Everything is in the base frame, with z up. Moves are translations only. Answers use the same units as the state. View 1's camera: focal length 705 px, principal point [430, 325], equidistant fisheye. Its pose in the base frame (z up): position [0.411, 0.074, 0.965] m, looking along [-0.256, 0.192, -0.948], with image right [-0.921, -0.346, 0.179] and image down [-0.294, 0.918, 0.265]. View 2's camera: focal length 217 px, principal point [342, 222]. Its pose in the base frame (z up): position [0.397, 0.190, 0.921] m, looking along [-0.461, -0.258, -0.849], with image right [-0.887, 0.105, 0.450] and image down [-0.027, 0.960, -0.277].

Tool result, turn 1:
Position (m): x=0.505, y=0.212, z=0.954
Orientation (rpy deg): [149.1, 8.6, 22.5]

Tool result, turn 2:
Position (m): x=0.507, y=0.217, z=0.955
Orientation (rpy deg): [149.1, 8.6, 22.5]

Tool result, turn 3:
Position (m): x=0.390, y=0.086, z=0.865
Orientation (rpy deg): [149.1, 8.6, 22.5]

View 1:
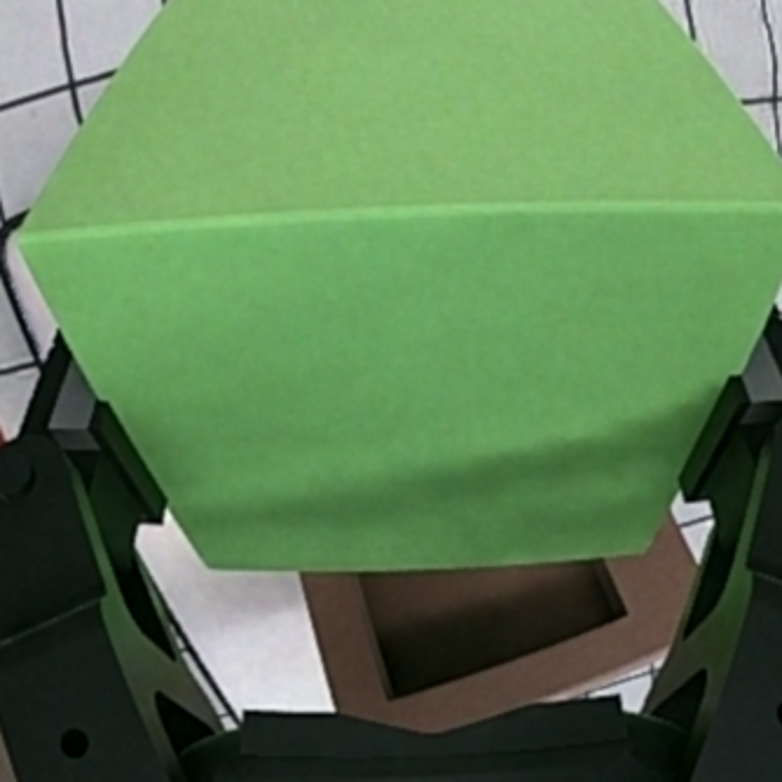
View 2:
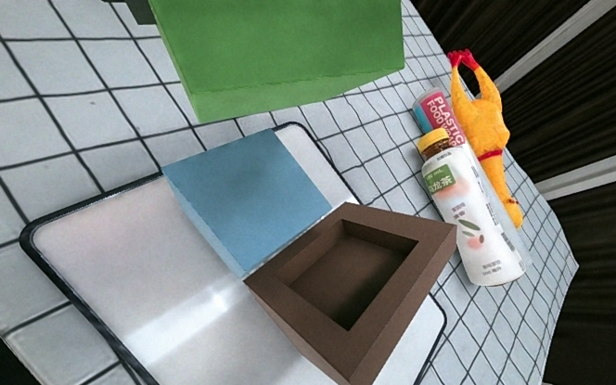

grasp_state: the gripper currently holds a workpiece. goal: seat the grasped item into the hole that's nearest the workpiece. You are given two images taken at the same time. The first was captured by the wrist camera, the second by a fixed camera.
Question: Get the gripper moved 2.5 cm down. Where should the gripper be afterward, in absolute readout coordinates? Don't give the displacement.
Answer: x=0.390, y=0.086, z=0.840
